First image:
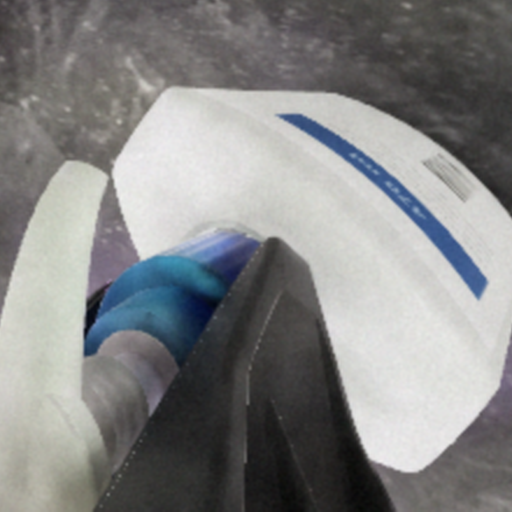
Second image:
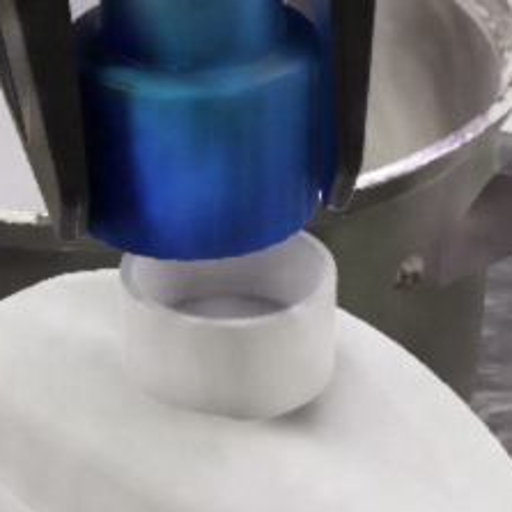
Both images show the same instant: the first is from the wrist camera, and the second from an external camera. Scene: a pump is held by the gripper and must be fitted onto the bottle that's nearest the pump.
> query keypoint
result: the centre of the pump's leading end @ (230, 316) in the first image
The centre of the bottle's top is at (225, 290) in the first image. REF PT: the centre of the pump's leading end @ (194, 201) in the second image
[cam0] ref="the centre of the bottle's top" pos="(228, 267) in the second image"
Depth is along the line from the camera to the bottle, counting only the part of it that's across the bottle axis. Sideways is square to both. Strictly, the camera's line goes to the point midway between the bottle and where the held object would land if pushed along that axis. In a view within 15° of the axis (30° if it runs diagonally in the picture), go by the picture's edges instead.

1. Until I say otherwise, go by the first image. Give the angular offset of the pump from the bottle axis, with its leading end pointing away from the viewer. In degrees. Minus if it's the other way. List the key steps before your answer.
Leading end at (230, 316)
50 mm back along its center line: (53, 436)
If it were straight, that would be at (51, 432)
The difference has a component of 0.3 px toward the viewer
At about 6.71 px/mm, that's 0.3 / 6.71 = 0.0 mm
Its rear end leans asin(0.0 / 50) = 0° that way
Final answer: 0
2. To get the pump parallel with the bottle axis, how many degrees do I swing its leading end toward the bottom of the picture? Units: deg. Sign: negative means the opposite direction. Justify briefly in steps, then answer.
Leading end at (230, 316)
50 mm back along its center line: (53, 436)
If it were straight, that would be at (51, 432)
The difference has a component of 4.4 px toward the bottom of the picture
At about 9.3 px/mm, that's 4.4 / 9.3 = 0.5 mm
Its rear end leans asin(0.5 / 50) = 1° that way, so its leading end points toward the top of the picture
Final answer: 1
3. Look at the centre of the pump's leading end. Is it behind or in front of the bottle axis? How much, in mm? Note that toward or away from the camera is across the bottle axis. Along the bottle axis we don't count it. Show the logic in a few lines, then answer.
The first image: leading end at (230, 316), bottle at (225, 290)
The second image: leading end at (194, 201), bottle at (228, 267)
Let g be the gap along the axis, d the offset away from the first image's camera, and s the offset downward in the first image
s ≈ 4.4 mm
In the first image it looks 1.4 mm out along the axis: 0.48 g + 0.88 d - 0.03 s = 1.4
In the second image it looks 7.8 mm out along the axis: 0.86 g + 0.23 d + 0.46 s = 7.8
Solving: g = 7.3 mm, d = -2.3 mm
Final answer: In front, 2.3 mm
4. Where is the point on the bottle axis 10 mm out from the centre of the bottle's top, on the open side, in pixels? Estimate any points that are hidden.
(201, 303)
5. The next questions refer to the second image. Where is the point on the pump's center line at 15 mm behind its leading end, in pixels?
(191, 87)
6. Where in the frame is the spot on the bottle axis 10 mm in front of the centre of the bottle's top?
(227, 194)
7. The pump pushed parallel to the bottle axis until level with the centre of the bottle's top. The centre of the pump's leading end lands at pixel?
(194, 255)
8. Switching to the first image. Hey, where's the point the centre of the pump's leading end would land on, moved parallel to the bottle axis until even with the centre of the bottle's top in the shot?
(246, 306)
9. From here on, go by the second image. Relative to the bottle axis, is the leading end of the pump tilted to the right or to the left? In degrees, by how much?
0°
